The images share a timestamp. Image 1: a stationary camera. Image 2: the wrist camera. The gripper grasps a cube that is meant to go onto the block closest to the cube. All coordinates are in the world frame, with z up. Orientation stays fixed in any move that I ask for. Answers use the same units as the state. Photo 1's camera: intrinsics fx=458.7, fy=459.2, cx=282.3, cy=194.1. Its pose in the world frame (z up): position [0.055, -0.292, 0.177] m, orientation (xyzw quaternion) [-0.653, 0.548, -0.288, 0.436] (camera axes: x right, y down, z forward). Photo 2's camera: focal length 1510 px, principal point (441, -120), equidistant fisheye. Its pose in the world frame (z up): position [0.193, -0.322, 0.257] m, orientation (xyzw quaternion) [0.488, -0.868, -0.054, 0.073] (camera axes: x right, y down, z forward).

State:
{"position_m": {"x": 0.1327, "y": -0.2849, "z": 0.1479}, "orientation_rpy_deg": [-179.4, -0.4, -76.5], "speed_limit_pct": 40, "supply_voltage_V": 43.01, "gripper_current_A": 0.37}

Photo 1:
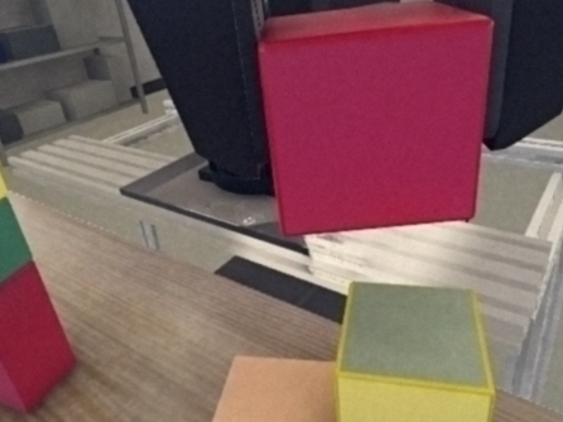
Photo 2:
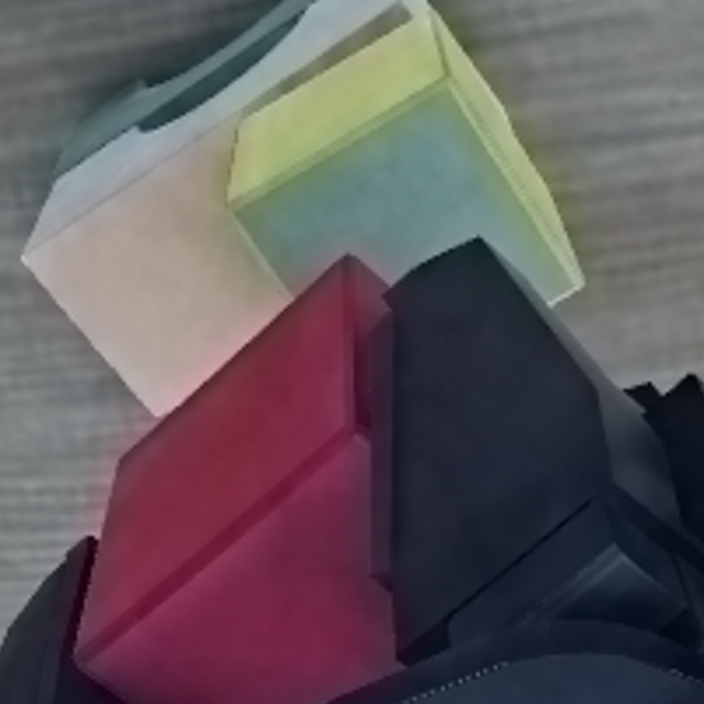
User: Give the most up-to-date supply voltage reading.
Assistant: 43.01 V

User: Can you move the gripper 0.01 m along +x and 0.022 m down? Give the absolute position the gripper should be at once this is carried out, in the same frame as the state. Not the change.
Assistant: {"x": 0.1427, "y": -0.2849, "z": 0.1259}
